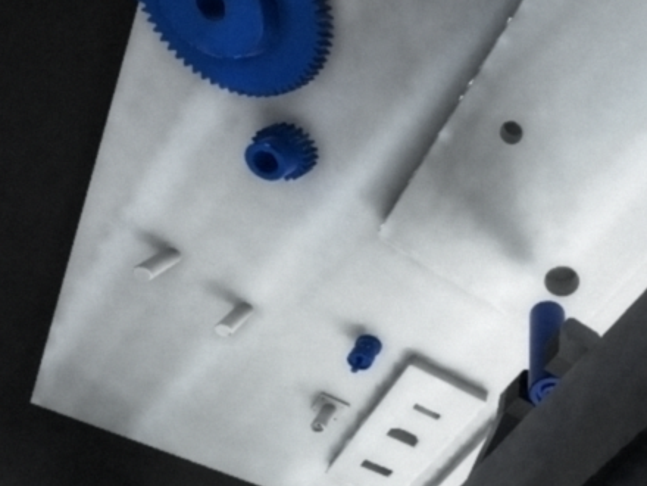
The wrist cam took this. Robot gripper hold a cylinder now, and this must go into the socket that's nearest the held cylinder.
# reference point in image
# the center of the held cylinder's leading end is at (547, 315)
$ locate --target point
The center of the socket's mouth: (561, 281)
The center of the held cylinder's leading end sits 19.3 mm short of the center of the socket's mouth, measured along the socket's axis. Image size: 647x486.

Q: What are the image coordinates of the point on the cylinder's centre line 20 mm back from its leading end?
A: (548, 342)

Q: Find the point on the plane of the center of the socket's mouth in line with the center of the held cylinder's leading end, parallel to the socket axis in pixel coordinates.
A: (548, 291)

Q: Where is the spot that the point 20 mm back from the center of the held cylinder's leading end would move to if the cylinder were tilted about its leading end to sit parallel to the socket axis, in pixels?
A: (545, 343)

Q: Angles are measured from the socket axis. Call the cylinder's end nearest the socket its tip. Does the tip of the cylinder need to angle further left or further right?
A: Further right

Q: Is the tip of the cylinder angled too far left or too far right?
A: Too far left

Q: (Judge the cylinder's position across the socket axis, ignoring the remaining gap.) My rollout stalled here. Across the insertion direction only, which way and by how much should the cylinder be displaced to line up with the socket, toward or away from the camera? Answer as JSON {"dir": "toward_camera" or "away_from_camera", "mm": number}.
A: {"dir": "toward_camera", "mm": 6.1}

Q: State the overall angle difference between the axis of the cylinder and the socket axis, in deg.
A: 4
